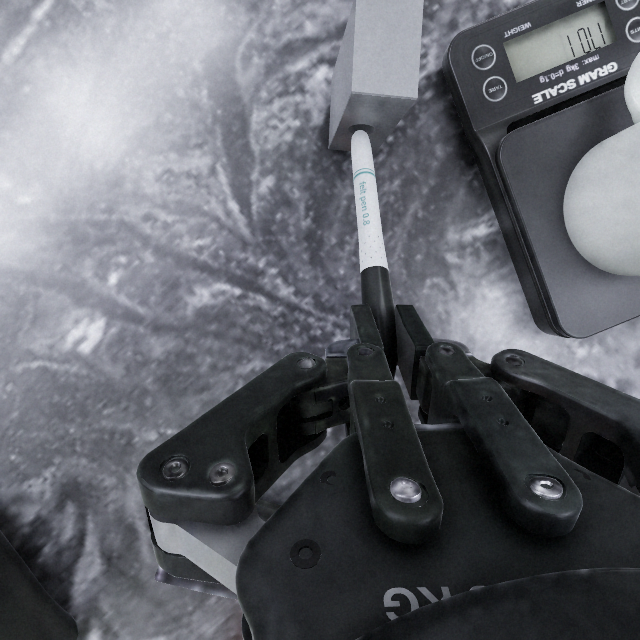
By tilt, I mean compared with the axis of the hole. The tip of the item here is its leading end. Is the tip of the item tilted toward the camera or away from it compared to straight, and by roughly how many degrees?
Away from the camera, 30°

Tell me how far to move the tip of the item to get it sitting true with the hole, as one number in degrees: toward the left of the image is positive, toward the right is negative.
-7°

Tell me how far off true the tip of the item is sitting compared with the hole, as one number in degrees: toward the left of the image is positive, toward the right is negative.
7°

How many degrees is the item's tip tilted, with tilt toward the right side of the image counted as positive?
-7°

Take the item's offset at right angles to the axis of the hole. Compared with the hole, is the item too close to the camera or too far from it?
Too close

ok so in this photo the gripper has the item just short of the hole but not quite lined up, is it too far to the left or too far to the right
too far to the left
